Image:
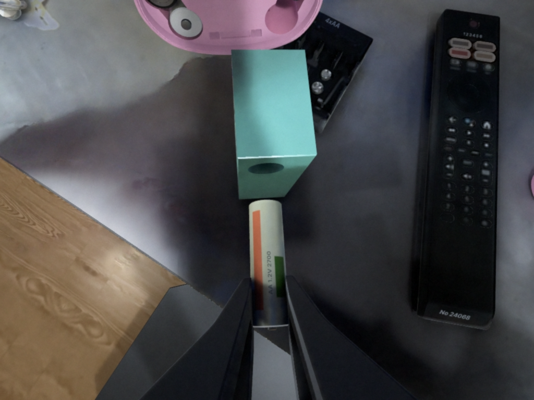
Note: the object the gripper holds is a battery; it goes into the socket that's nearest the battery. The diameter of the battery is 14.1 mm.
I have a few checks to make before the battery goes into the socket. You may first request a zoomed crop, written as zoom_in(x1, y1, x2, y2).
zoom_in(100, 70, 340, 310)
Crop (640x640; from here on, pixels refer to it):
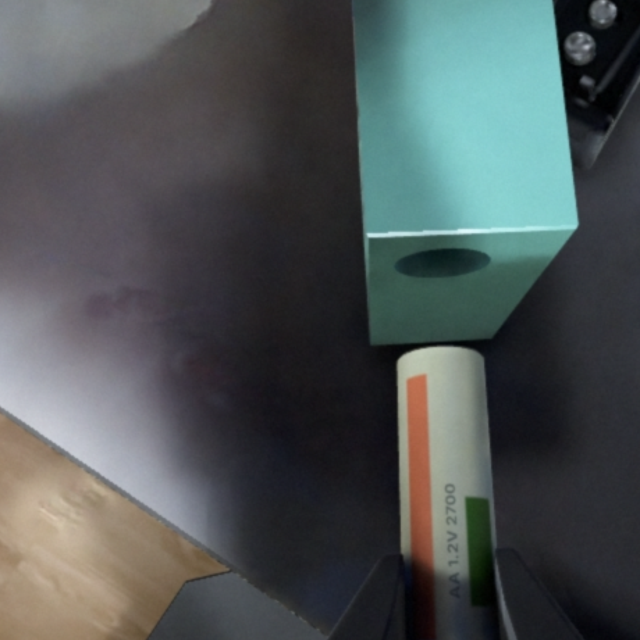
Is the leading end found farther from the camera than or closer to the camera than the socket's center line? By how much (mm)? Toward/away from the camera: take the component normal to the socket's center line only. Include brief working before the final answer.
Leading end at x=440, y=358, socket at x=442, y=263
Gap along the axis ≈ 19.0 mm
Pushed straight in, it lands at x=431, y=247
Its miss has a component of 17.1 px closer to the camera
Scale that way ≈ 1.74 px/mm
Offset = 17.1 / 1.74 = 9.8 mm
=> 9.8 mm closer
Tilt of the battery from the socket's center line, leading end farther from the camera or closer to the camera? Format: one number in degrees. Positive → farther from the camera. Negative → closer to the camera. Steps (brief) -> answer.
If it were straight, the battery would be seen about 80° from end-on
It's seen about 69° from end-on
Its rear end leans 80 - 69 = 11° closer to the camera, so its leading end points farther from the camera
=> +11
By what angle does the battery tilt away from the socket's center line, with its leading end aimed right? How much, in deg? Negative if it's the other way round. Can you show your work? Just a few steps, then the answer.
Leading end at x=440, y=358
30 mm back along its center line: x=448, y=545
If it were straight, that would be at x=454, y=546
The difference has a component of 5.4 px left
At about 6.54 px/mm, that's 5.4 / 6.54 = 0.8 mm
Its rear end leans asin(0.8 / 30) = 2° that way, so its leading end points right
=> +2
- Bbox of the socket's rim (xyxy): [394, 248, 490, 277]
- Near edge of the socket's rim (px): x=441, y=248
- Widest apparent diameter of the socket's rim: 97 px
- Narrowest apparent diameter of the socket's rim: 29 px
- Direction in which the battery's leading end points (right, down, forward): [-0.04, -0.93, 0.37]
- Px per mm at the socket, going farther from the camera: 1.6
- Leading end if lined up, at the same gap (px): x=450, y=366
